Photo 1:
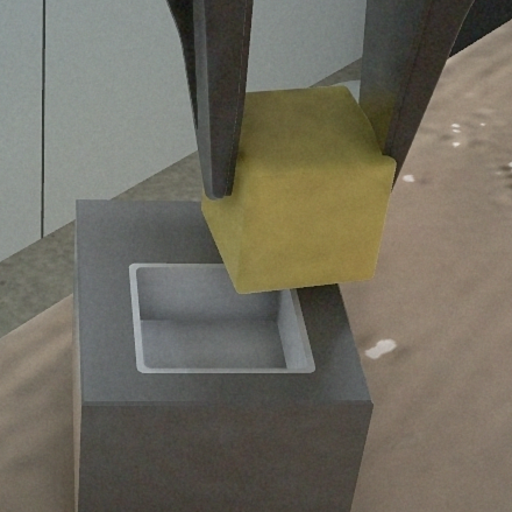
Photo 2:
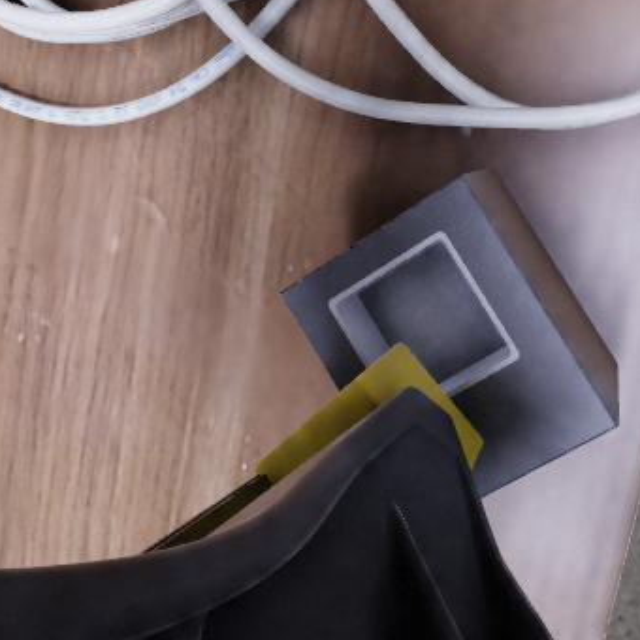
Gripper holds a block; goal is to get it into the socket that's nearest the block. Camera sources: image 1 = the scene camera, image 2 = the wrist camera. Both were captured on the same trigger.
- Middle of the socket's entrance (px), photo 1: (218, 315)
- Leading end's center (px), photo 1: (284, 245)
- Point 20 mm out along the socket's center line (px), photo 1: (229, 219)
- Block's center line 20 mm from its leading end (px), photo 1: (298, 150)
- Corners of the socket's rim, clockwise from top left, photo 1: (135, 267), (284, 268), (308, 368), (144, 368)
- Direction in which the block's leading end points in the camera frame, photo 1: [-0.07, 0.78, 0.62]
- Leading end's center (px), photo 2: (398, 427)
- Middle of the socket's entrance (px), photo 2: (421, 328)
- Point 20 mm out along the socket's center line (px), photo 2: (389, 360)
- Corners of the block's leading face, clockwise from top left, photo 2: (313, 415), (402, 338), (486, 440), (393, 515)
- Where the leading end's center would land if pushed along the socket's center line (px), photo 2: (405, 417)
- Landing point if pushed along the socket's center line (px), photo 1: (281, 267)
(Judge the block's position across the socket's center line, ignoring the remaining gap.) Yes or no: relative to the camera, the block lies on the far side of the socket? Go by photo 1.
Yes
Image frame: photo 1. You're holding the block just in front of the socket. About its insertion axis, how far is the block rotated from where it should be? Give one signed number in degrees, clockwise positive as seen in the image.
-9°
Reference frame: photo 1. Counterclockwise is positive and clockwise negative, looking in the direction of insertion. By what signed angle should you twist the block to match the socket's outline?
-9°
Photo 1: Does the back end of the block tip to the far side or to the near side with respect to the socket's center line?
Near side
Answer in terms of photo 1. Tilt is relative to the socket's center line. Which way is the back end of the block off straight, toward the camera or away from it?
Toward the camera, by 2°.
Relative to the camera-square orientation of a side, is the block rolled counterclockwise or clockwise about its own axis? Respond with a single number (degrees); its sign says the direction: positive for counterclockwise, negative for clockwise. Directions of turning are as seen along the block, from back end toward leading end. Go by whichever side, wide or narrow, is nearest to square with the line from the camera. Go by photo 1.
22
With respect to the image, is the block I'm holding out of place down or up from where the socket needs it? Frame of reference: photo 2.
down
